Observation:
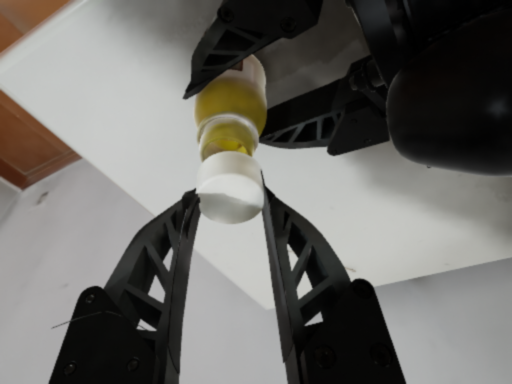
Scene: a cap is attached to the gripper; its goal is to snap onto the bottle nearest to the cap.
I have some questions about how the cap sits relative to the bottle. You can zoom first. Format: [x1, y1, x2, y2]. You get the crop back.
[180, 120, 290, 230]
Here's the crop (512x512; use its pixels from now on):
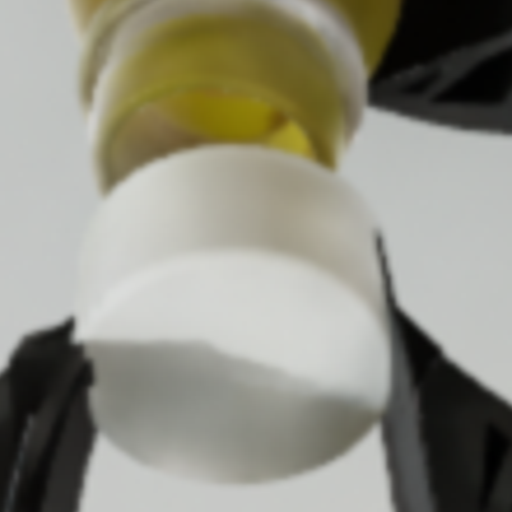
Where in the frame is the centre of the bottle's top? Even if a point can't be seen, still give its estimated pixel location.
(219, 183)
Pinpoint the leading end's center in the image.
(236, 268)
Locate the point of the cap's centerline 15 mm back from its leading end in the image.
(236, 370)
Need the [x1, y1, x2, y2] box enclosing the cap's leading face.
[81, 142, 388, 377]
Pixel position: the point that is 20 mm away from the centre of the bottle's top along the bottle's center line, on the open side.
(206, 321)
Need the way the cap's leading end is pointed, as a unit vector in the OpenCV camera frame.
[-0.06, -0.68, 0.73]
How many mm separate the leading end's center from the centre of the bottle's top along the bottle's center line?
10 mm
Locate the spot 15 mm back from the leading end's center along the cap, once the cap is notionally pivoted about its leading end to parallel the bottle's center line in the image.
(227, 378)
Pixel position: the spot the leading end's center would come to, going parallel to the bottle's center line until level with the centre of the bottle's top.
(241, 204)
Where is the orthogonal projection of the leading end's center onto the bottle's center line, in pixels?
(213, 246)
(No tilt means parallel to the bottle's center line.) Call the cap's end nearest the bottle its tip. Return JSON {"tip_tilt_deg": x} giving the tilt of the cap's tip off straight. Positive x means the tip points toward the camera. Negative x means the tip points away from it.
{"tip_tilt_deg": -5}
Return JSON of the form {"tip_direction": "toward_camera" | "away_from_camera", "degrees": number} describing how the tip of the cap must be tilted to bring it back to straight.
{"tip_direction": "toward_camera", "degrees": 5}
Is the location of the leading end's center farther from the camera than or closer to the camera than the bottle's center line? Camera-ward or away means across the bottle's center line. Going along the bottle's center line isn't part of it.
farther
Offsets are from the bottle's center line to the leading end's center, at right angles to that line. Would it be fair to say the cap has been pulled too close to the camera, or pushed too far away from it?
pushed
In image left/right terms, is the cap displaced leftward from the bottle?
No
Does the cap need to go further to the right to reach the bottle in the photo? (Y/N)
N
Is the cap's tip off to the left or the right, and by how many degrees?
The left, 3°
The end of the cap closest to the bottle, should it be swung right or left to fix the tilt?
It should be swung right.
